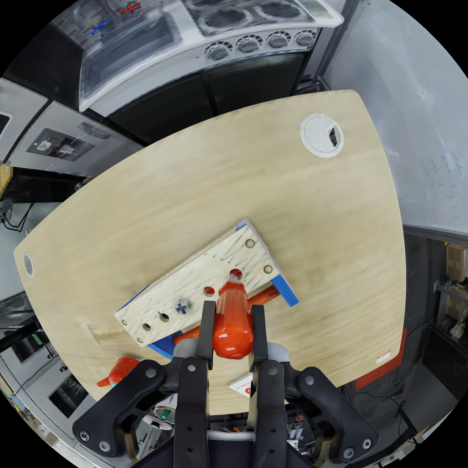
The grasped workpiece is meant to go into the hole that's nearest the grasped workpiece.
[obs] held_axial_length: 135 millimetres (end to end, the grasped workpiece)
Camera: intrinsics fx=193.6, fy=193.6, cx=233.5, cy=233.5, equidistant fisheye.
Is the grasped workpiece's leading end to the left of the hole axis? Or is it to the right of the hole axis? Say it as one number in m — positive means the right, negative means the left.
-0.0030
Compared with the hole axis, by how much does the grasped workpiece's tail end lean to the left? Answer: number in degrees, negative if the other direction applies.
-3.3
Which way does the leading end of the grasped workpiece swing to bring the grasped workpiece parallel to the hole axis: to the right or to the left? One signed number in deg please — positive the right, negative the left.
3.3
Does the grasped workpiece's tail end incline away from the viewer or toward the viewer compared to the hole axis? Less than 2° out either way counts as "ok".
toward
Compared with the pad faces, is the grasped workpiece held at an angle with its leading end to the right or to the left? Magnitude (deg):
right, 0.2°
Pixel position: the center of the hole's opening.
[235, 274]
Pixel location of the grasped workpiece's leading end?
[232, 275]
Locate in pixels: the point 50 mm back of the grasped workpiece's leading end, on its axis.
[233, 290]
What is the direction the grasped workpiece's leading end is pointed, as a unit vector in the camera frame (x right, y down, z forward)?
[-0.01, -0.07, 1.00]
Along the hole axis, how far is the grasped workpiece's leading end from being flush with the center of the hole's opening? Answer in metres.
Can't tell exactly at this size: about 0.0000 to 0.0170 m. A closer look would settle it.
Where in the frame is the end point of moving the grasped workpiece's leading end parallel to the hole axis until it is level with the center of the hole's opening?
[232, 274]
